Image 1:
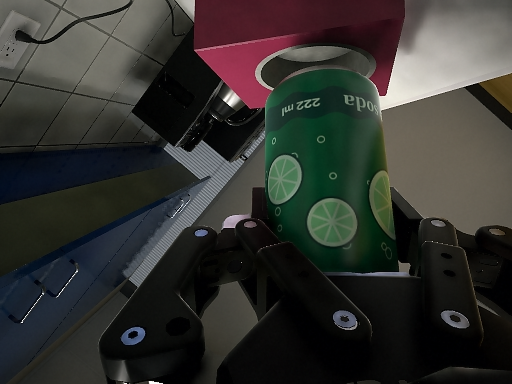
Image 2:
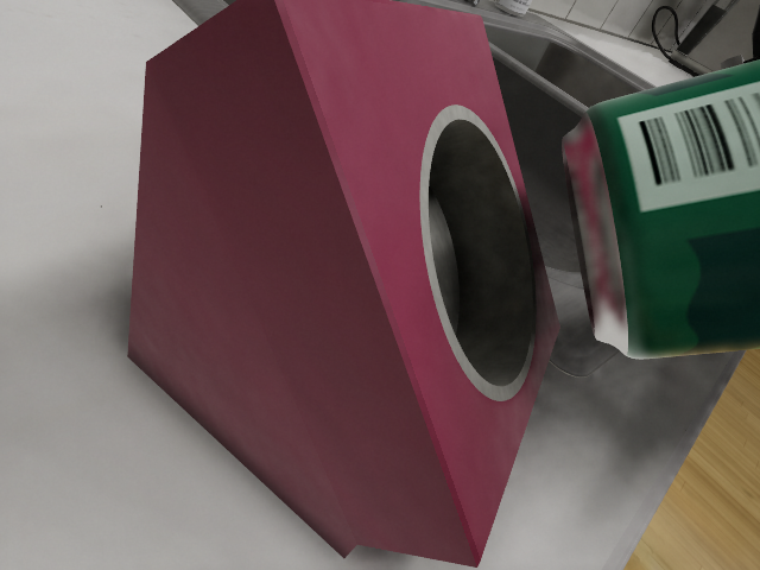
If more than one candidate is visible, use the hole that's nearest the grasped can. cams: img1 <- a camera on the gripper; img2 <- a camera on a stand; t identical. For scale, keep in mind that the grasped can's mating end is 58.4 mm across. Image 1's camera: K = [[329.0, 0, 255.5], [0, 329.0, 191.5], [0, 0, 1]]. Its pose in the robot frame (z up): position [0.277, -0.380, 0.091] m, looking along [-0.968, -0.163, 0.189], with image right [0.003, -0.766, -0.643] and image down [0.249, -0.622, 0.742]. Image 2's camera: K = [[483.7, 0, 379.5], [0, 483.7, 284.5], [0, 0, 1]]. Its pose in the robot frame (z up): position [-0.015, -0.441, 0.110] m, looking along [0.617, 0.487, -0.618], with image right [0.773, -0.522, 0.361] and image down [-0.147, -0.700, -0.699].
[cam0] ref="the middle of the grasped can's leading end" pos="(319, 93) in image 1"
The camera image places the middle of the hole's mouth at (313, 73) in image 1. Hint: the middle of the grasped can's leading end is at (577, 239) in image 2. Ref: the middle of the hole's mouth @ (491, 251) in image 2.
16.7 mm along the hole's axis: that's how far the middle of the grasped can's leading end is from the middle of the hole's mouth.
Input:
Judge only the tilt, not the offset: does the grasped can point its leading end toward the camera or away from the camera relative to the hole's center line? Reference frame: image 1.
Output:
Away

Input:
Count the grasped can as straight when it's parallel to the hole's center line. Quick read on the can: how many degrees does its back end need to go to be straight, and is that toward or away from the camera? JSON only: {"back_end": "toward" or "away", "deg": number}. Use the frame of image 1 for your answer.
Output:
{"back_end": "away", "deg": 12}

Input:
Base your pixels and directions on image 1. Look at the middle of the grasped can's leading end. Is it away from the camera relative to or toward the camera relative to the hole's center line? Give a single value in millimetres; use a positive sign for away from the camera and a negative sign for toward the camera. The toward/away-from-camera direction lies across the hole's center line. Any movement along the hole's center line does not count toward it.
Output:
-12.7

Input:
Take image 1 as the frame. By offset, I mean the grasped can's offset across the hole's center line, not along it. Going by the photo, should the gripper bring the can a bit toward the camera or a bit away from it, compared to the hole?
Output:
A bit away from the camera, 12.7 mm.

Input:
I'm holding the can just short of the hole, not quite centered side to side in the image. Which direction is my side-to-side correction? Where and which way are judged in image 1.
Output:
Leftward.

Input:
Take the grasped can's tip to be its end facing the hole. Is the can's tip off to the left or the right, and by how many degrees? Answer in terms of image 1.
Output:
The left, 2°

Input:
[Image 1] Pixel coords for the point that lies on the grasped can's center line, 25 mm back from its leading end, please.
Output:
(321, 136)

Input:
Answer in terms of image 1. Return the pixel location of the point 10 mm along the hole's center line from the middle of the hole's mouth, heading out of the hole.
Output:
(313, 90)

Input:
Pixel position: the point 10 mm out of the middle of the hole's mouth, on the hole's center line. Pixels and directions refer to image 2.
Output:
(534, 244)

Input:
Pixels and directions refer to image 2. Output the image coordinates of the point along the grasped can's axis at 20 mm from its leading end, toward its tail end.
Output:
(673, 222)

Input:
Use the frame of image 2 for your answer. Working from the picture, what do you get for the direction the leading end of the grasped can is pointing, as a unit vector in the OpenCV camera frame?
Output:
[-0.92, 0.16, 0.36]

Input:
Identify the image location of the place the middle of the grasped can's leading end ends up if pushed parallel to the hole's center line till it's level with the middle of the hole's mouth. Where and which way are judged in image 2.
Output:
(509, 251)

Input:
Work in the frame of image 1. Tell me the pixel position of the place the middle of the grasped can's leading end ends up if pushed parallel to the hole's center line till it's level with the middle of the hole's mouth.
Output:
(319, 63)
